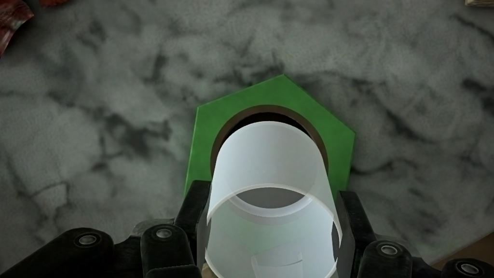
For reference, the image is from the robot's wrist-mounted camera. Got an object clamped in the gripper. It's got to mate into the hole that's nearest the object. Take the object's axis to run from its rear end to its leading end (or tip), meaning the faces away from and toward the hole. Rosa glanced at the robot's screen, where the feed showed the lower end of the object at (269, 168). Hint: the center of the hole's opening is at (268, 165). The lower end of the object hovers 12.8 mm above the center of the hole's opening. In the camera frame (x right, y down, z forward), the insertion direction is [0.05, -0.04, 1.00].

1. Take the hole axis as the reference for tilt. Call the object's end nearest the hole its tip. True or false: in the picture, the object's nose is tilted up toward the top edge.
True
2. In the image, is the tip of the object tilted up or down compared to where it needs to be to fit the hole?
up
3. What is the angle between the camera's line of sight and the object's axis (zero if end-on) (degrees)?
31°
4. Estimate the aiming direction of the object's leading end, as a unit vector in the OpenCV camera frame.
[0.04, -0.46, 0.89]
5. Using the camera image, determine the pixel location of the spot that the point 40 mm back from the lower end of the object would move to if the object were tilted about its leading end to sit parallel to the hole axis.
(269, 181)
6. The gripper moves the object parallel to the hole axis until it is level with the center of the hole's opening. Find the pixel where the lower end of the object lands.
(269, 165)
